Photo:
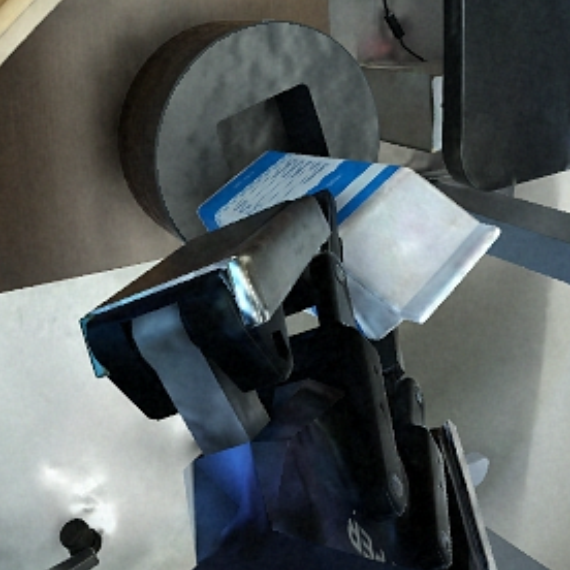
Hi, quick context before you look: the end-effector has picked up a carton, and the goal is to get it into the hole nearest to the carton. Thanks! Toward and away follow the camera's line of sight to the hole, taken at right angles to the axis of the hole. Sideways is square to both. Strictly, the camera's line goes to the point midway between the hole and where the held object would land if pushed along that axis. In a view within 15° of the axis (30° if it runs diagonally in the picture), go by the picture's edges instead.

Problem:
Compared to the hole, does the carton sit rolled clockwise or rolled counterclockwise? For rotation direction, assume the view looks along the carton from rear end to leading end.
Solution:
Counterclockwise
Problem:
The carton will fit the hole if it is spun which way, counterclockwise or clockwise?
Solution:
clockwise
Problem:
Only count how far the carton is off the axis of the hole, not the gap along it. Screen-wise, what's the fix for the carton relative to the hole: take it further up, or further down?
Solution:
Take it further up on the screen.
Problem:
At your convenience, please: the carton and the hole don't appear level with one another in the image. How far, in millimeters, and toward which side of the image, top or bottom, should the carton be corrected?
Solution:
Toward the top, 27.1 mm
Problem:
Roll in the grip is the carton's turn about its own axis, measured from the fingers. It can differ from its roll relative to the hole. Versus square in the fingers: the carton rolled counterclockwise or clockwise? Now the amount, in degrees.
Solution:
Clockwise, 2 degrees
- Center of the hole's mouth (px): (277, 151)
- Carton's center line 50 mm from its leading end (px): (334, 238)
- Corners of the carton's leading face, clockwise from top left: (192, 209), (268, 147), (312, 224), (243, 286)
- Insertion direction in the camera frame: [-0.55, -0.15, 0.82]
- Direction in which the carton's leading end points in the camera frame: [-0.60, -0.05, 0.80]
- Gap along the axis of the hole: 4.2 mm
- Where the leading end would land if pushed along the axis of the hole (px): (250, 214)
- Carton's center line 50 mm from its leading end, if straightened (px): (327, 254)
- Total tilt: 6 degrees
